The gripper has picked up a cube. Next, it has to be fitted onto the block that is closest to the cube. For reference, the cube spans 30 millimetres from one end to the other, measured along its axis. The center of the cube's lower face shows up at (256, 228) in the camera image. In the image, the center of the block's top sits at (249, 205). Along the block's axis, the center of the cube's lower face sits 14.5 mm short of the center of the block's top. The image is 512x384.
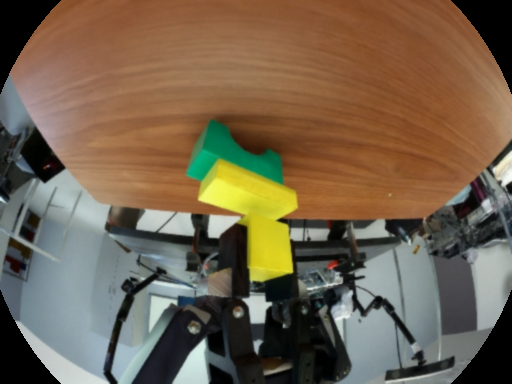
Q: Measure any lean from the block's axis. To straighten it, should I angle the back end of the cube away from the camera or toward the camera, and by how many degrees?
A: Away from the camera, 5 degrees

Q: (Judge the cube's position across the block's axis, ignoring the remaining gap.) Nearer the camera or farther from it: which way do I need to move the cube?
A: Nearer the camera.

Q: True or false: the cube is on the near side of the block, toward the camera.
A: False

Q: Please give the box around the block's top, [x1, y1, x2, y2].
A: [196, 177, 298, 223]

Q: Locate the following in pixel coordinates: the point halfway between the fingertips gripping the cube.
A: (257, 237)

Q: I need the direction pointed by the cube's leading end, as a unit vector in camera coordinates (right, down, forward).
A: [-0.03, -0.79, 0.61]

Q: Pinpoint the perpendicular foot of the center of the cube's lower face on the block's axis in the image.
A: (248, 226)

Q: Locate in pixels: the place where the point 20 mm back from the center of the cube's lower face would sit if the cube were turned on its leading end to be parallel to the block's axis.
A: (255, 259)

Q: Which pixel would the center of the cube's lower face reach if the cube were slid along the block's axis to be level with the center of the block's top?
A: (256, 207)
